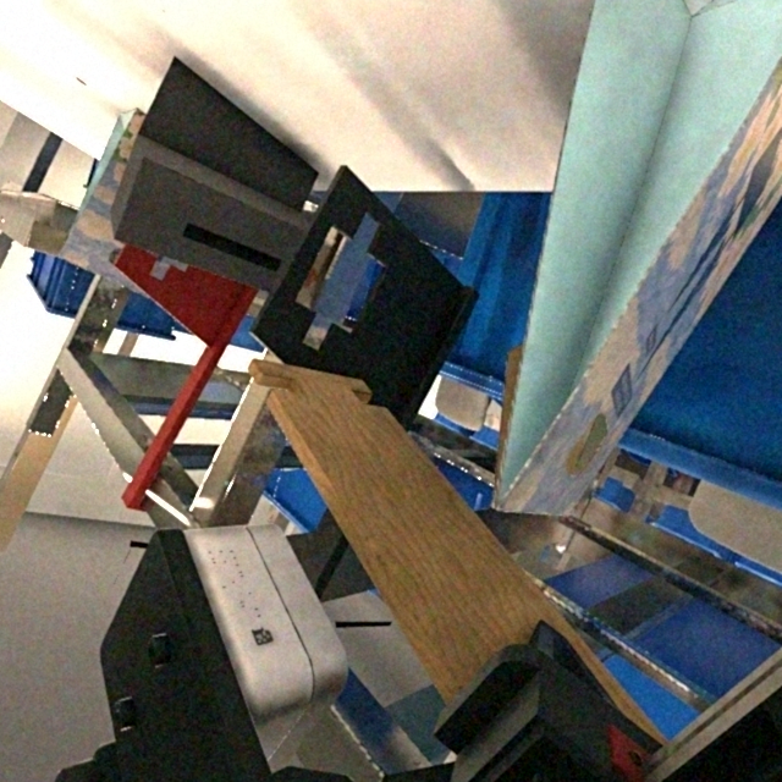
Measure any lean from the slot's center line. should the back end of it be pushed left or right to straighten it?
left

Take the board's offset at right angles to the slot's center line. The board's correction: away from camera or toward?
Away from the camera.

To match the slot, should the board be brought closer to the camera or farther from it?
Farther

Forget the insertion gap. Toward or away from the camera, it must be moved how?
Away from the camera

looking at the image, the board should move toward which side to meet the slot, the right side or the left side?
the left side

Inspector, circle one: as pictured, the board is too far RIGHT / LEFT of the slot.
Right
